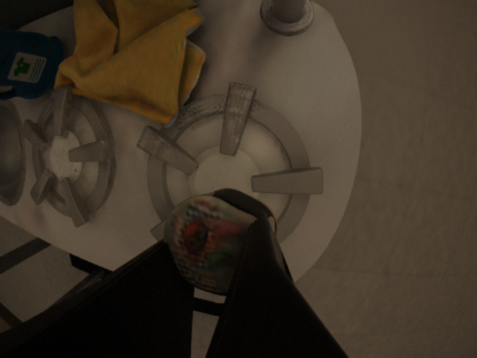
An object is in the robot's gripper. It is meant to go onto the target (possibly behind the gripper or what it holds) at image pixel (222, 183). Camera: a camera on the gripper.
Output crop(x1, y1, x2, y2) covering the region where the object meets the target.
crop(200, 80, 380, 260)
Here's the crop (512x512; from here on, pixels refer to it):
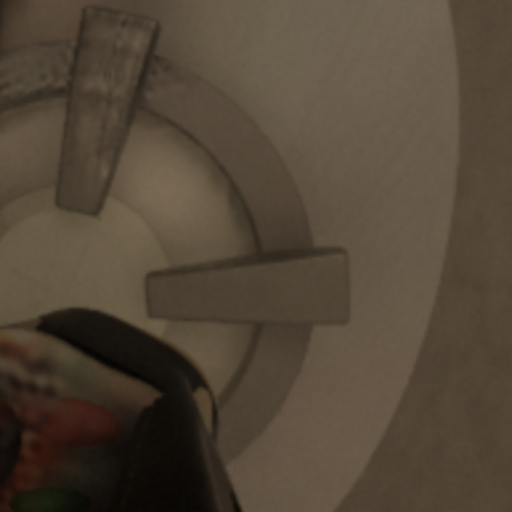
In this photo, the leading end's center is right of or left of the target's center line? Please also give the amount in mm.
right, 23.3 mm
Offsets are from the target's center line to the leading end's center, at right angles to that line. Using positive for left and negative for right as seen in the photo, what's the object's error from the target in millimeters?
-23.3 mm
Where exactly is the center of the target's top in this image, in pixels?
[62, 294]
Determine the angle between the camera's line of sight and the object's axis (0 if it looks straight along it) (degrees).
25.5°
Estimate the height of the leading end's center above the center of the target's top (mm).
84.1 mm
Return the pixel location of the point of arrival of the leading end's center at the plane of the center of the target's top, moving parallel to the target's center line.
[154, 294]
